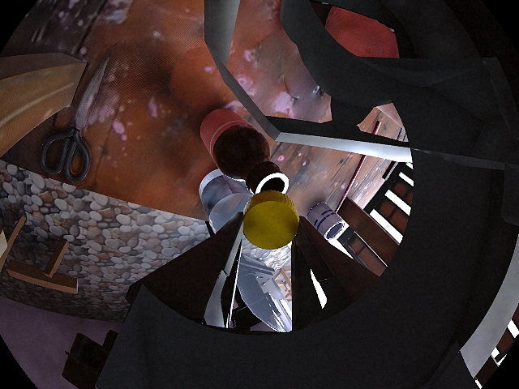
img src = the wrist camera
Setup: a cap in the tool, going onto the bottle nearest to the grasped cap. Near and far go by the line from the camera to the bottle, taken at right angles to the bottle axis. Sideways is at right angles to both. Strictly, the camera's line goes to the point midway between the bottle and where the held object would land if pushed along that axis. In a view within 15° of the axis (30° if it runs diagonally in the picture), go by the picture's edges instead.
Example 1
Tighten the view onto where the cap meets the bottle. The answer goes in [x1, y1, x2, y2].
[190, 130, 330, 270]
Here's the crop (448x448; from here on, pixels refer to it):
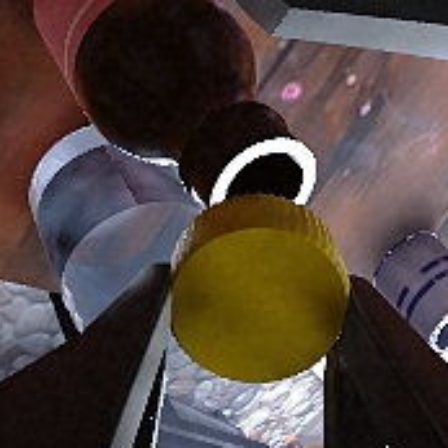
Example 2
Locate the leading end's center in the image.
(256, 273)
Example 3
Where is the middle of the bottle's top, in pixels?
(264, 190)
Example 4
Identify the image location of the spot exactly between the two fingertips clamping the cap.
(254, 294)
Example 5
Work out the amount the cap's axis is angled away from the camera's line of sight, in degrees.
26°
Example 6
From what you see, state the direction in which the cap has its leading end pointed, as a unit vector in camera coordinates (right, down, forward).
[0.02, -0.34, 0.94]
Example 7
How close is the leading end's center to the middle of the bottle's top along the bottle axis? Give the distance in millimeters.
21.0 mm
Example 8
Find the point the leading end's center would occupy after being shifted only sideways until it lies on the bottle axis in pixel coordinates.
(317, 252)
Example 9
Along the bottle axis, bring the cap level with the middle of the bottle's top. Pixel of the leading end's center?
(208, 207)
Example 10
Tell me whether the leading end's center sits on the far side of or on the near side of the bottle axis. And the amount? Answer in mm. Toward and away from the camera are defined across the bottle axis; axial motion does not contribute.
Near side, 6.4 mm
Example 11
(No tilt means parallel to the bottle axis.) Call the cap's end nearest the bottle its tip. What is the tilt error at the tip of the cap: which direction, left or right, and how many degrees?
Right, 11°
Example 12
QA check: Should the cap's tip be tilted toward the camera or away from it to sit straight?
The tip should be tilted 31° toward the camera.
